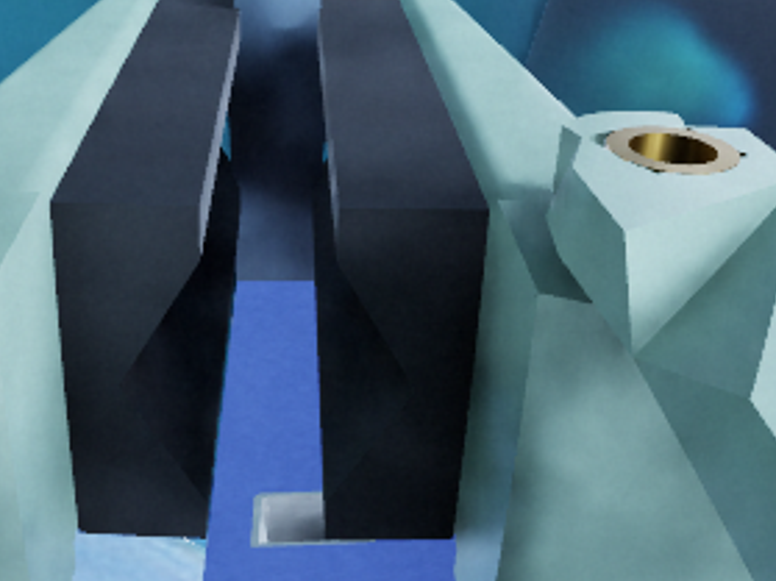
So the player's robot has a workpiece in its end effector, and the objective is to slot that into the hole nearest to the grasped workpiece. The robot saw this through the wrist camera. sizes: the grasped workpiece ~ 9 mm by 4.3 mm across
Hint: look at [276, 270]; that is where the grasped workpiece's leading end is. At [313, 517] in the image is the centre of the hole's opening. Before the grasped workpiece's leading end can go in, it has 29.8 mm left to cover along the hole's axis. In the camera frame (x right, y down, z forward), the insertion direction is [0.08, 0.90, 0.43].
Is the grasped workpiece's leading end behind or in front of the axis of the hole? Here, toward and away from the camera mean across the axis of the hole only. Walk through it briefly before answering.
Leading end at [276, 270], hole at [313, 517]
Gap along the axis ≈ 29.8 mm
Pushed straight in, it lands at [298, 476]
Its miss has a component of 42.8 px away from the viewer
Scale that way ≈ 6.09 px/mm
Offset = 42.8 / 6.09 = 7.0 mm
Final answer: Behind
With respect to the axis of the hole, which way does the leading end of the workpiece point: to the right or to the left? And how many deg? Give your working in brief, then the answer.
Leading end at [276, 270]
20 mm back along its center line: [277, 97]
If it were straight, that would be at [258, 93]
The difference has a component of 18.5 px to the right
At about 10.72 px/mm, that's 18.5 / 10.72 = 1.7 mm
Its rear end leans asin(1.7 / 20) = 5° that way, so its leading end points to the left
Final answer: 5° left
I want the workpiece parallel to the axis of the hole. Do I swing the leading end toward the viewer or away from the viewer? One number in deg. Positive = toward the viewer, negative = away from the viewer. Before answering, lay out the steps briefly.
Leading end at [276, 270]
20 mm back along its center line: [277, 97]
If it were straight, that would be at [258, 93]
The difference has a component of 4.7 px toward the viewer
At about 4.47 px/mm, that's 4.7 / 4.47 = 1.1 mm
Its rear end leans asin(1.1 / 20) = 3° that way, so its leading end points away from the viewer
Final answer: 3
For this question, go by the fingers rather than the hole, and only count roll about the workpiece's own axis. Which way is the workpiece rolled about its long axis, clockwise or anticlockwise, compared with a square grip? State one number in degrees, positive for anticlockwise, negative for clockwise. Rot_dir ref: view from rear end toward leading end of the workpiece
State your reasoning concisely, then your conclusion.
Across its leading end, its midline runs from [236, 270] to [316, 270]
Square in the fingers, that would run from [236, 269] to [316, 270]
So it's rolled about 1° anticlockwise
Final answer: 1
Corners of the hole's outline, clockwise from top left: [261, 496], [366, 492], [367, 538], [258, 543]
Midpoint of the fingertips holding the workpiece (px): [278, 111]
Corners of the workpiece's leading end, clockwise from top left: [237, 259], [315, 259], [317, 281], [236, 281]
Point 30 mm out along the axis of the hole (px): [292, 307]
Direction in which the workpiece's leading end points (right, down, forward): [-0.01, 0.88, 0.47]
